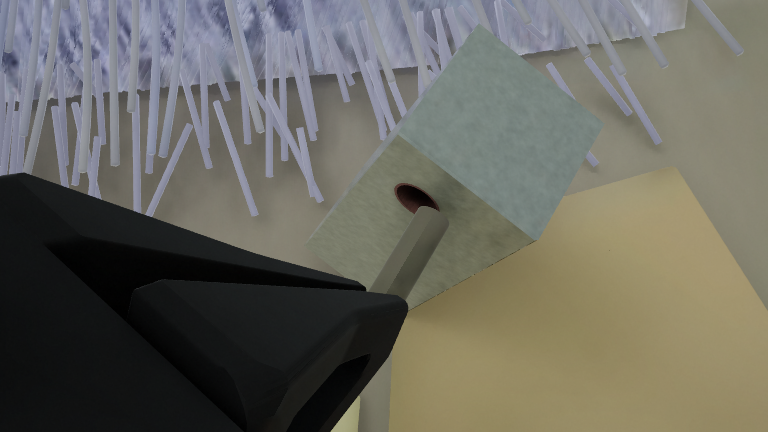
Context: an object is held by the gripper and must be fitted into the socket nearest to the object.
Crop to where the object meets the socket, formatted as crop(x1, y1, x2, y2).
crop(350, 160, 530, 340)
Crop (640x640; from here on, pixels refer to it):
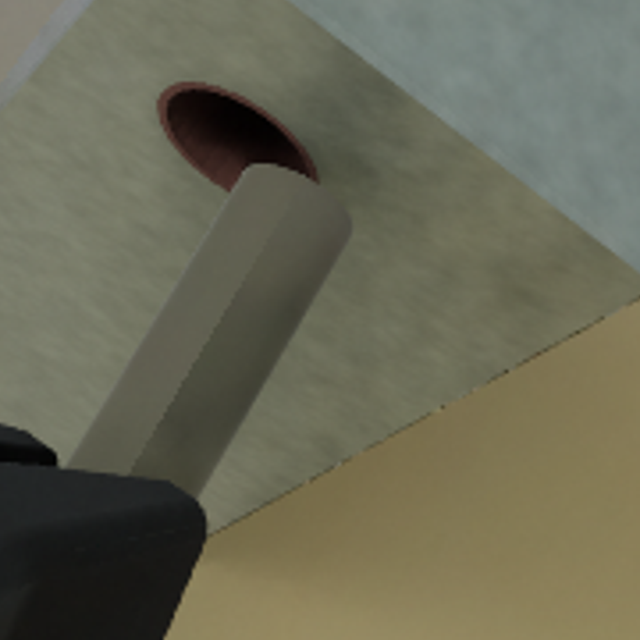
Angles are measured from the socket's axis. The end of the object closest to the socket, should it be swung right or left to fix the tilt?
It should be swung right.
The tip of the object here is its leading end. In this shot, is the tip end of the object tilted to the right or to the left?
It's tilted to the left.
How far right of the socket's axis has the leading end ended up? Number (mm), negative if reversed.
5
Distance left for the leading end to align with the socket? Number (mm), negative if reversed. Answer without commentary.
5
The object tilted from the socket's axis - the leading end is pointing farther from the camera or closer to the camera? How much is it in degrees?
Closer, 6.5 degrees
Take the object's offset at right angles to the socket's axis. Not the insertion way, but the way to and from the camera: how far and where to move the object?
5 mm farther from the camera
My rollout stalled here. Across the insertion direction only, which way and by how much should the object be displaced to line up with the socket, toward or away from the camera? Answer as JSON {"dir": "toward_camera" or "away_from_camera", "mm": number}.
{"dir": "away_from_camera", "mm": 5}
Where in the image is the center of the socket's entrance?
[237, 146]
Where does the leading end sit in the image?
[300, 198]
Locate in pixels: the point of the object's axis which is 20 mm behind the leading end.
[145, 460]
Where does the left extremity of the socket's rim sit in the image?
[168, 100]
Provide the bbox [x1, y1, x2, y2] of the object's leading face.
[245, 160, 356, 235]
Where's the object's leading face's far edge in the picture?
[286, 216]
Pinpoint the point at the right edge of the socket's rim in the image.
[306, 193]
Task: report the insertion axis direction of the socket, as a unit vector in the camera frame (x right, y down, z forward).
[0.52, -0.73, 0.44]
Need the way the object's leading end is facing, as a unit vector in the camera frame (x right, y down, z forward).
[0.50, -0.80, 0.34]
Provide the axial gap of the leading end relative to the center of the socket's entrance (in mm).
3 mm
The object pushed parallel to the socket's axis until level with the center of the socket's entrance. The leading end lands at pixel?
[324, 163]
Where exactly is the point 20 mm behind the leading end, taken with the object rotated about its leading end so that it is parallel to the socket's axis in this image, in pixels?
[138, 442]
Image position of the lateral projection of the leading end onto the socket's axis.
[213, 181]
